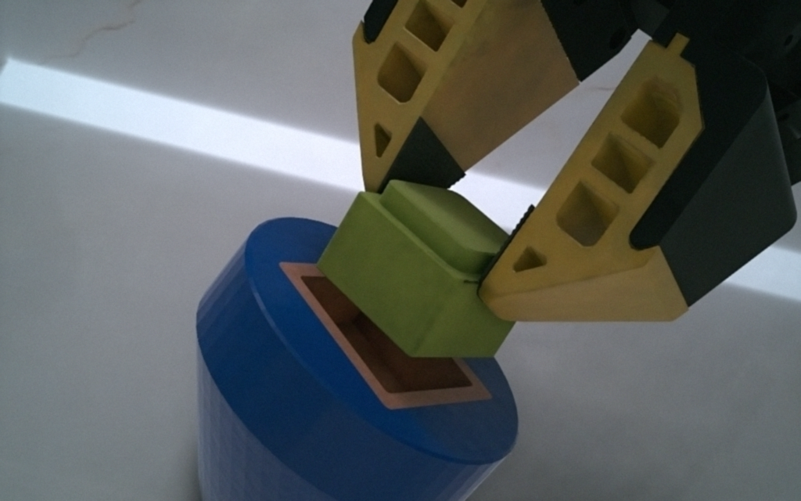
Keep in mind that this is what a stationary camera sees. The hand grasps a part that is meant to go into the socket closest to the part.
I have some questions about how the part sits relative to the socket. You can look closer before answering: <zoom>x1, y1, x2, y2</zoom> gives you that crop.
<zoom>250, 140, 540, 430</zoom>
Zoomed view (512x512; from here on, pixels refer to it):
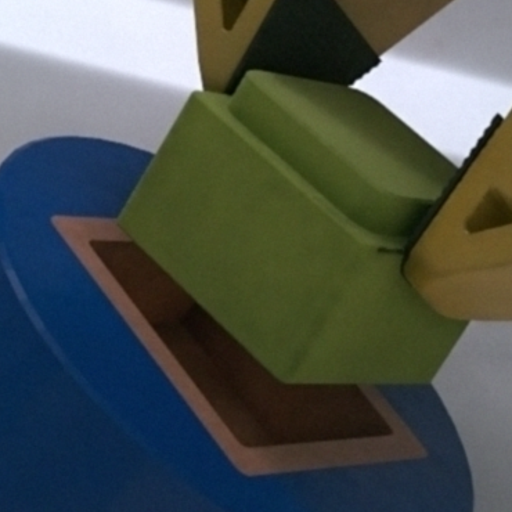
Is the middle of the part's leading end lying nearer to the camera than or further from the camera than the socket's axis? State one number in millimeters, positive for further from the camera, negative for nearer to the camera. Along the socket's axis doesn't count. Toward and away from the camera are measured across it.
0
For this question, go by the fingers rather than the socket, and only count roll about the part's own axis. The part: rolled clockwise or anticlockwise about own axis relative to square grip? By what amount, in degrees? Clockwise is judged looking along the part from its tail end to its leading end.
Clockwise, 1°
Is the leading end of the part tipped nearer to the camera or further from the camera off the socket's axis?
Nearer
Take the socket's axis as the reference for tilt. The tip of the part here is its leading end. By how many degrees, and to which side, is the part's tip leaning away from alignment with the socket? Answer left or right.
8 degrees, right
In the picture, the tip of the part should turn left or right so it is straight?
left
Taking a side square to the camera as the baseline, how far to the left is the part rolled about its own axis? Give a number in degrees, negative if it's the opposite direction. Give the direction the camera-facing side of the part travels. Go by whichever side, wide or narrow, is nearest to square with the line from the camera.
+31
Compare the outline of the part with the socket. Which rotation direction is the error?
Clockwise
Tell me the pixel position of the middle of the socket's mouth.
[244, 339]
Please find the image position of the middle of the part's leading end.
[275, 304]
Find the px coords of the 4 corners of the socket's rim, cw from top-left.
[84, 239], [245, 245], [396, 435], [243, 448]
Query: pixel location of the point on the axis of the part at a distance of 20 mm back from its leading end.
[358, 169]
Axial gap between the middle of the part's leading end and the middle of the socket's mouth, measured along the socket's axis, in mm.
6 mm
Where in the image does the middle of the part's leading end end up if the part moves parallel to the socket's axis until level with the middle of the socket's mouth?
[245, 339]
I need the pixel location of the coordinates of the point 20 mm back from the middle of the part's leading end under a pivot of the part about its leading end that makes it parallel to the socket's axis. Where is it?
[375, 186]
